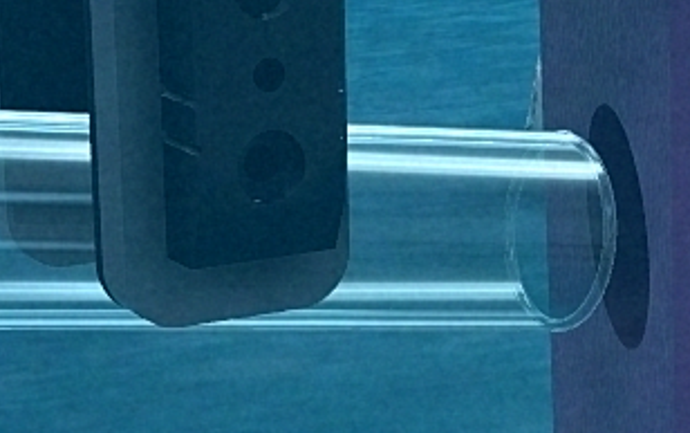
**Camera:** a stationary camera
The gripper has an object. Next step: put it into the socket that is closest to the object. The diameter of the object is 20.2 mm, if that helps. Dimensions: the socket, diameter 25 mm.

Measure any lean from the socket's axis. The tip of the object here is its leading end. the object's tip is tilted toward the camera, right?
no

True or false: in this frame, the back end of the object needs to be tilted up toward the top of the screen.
False

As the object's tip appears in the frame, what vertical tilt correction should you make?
Tip tilted up

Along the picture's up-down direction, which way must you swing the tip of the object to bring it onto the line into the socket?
Upward
